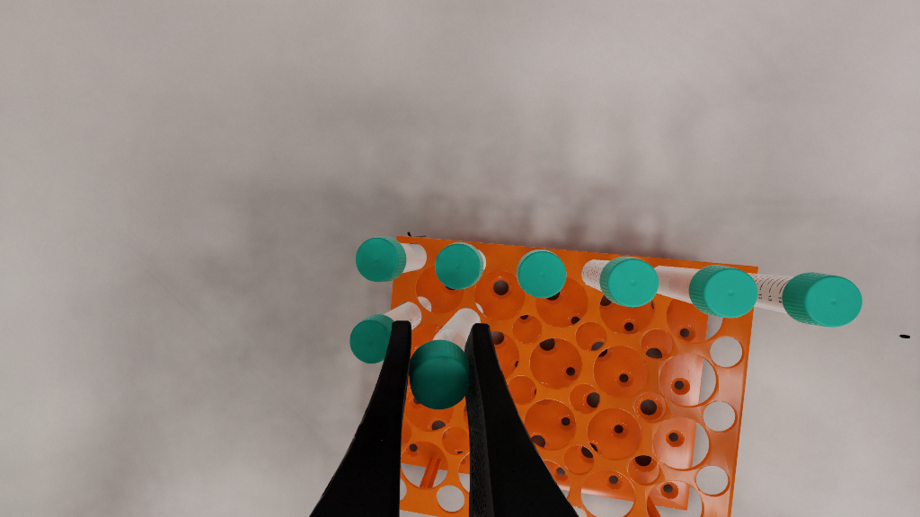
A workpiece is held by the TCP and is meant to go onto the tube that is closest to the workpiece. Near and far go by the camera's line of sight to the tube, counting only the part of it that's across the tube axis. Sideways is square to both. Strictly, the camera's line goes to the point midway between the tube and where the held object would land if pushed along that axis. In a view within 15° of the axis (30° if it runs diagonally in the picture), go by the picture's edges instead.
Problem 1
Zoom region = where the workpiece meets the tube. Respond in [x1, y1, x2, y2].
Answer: [360, 310, 480, 430]
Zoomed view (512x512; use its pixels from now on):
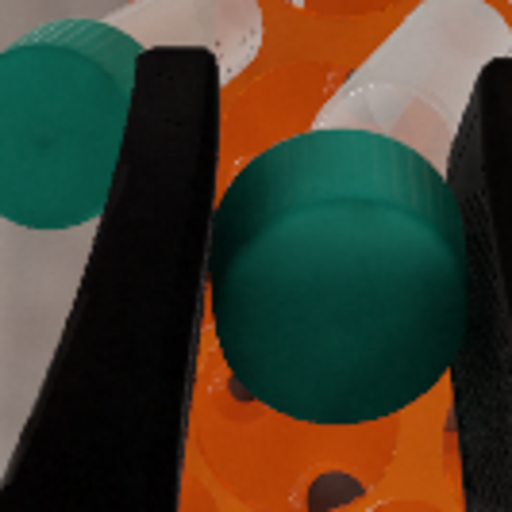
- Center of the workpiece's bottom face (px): [336, 244]
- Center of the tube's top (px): [386, 157]
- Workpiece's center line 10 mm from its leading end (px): [342, 306]
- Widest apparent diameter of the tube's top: 163 px
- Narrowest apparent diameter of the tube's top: 156 px
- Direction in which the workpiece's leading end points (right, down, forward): [-0.10, -0.19, 0.98]
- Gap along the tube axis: 28.4 mm
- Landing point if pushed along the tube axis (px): [388, 159]
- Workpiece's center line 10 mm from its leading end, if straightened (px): [312, 284]
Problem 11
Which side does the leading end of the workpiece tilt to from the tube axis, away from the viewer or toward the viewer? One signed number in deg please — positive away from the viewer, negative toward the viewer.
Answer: -2
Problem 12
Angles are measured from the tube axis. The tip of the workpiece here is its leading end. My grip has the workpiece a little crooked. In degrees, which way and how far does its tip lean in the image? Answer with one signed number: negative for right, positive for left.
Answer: 17°
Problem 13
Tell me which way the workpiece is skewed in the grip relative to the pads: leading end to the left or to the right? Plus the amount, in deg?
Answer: 0 degrees
